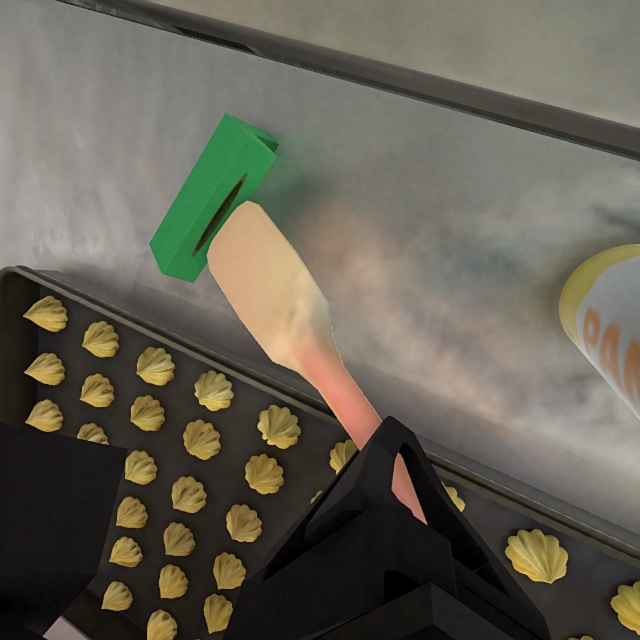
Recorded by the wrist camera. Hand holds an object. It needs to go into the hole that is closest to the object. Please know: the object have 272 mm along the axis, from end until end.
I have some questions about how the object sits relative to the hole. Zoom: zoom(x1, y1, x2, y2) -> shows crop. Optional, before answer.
zoom(150, 110, 500, 460)
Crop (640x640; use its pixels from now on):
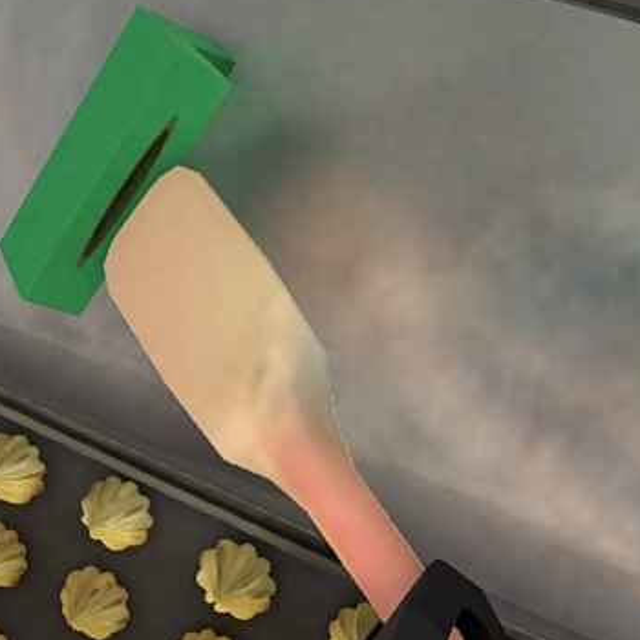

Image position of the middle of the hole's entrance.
(124, 195)

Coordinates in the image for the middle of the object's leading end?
(135, 210)

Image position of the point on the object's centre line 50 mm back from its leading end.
(211, 320)

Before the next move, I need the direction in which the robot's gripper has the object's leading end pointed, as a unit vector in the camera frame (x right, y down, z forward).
[-0.54, -0.74, 0.40]

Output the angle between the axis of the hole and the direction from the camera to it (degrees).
35°

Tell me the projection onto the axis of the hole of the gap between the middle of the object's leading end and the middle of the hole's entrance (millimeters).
3.9 mm

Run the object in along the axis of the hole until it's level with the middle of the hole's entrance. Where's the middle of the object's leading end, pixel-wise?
(131, 204)

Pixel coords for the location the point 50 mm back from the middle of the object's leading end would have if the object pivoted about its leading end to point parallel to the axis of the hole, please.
(198, 304)

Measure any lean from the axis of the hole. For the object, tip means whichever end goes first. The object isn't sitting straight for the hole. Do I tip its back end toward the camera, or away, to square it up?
Toward

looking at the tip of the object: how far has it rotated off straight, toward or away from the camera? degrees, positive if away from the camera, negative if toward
-11°

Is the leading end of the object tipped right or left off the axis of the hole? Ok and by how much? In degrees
Left, 1°

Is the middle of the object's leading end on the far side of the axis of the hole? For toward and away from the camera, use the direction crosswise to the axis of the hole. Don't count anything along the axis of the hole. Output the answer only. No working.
Yes
